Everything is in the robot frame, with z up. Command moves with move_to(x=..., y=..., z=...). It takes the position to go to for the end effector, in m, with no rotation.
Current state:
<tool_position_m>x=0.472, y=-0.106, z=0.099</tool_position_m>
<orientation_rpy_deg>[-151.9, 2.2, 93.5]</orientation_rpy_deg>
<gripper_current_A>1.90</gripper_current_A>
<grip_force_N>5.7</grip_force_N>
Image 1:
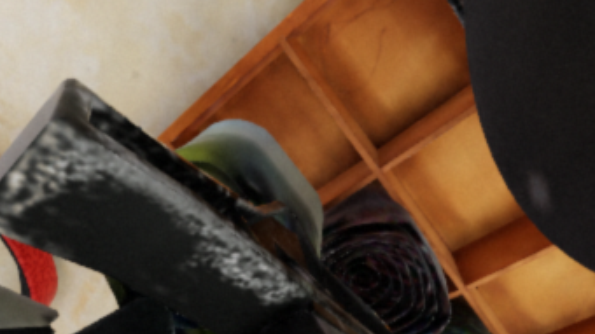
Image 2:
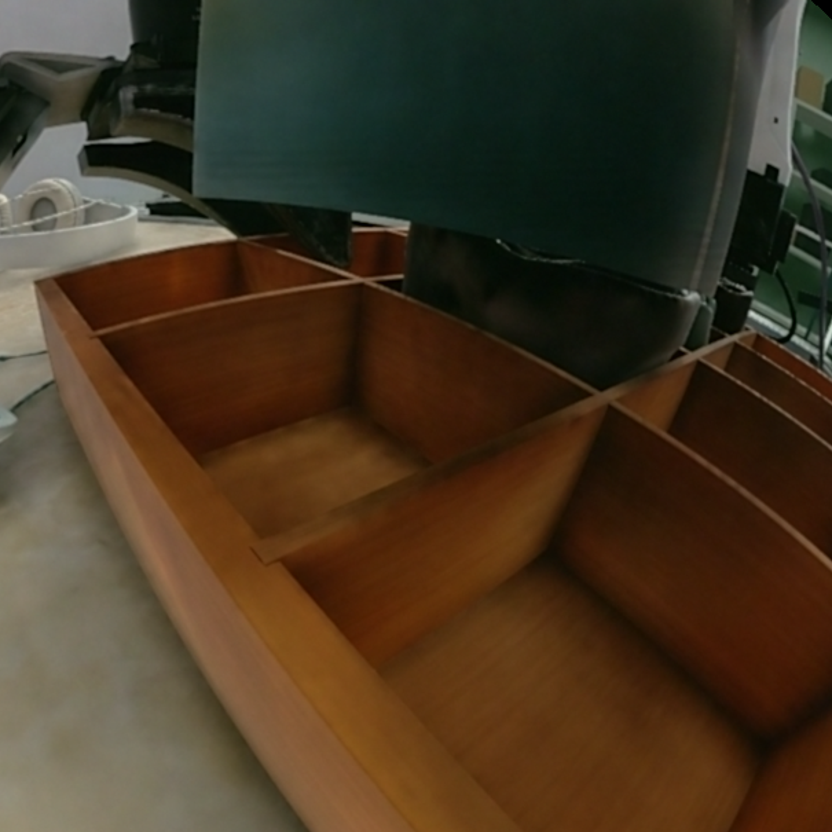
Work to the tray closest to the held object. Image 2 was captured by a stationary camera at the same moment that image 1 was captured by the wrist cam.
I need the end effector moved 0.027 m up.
move_to(x=0.472, y=-0.106, z=0.126)
